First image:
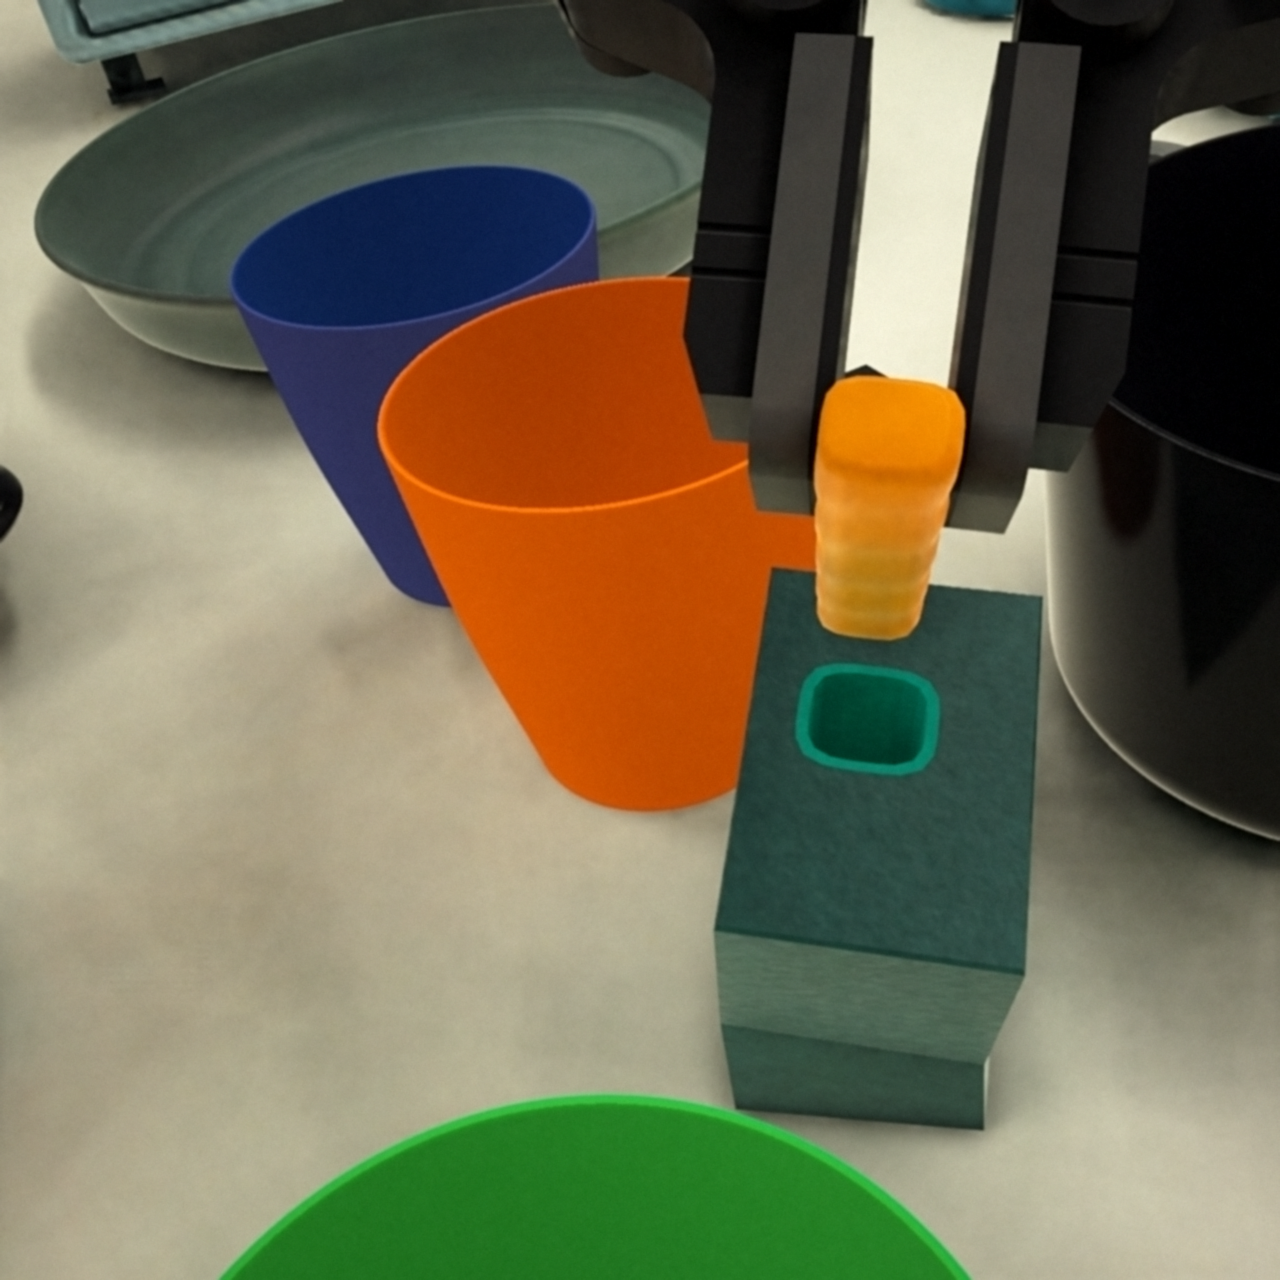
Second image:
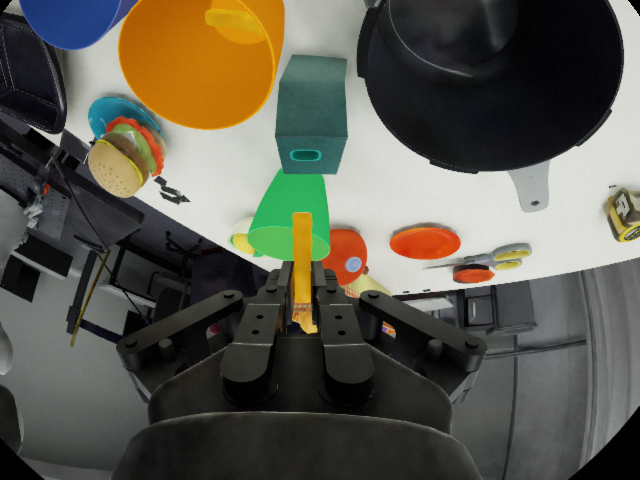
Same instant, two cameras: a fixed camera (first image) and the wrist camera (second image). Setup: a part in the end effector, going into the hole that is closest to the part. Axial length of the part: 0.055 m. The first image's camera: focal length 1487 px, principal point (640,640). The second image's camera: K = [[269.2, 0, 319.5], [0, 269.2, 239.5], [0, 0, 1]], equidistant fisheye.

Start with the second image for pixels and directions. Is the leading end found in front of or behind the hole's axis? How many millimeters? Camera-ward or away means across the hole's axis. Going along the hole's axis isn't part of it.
behind, 4 mm

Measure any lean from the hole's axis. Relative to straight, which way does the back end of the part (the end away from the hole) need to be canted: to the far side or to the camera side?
Camera side

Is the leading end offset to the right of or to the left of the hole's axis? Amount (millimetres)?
left, 2 mm
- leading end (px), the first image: (868,601)
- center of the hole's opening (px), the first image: (867,717)
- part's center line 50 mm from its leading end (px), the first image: (886,445)
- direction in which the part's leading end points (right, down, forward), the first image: [0.12, 0.23, 0.97]
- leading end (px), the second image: (302,212)
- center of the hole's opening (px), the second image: (305,155)
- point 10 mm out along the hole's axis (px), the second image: (305,170)
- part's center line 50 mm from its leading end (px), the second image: (302,293)
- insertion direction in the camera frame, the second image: [0.00, -0.99, 0.12]
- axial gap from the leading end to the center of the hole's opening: 34 mm
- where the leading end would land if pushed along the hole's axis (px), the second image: (302,158)
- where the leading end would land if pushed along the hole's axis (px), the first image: (851,742)

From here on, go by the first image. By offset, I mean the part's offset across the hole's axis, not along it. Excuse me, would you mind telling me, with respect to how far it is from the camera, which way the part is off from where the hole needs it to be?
Too near the camera

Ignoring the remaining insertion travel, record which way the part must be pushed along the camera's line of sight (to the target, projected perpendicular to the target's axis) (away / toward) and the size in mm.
Away, 4 mm
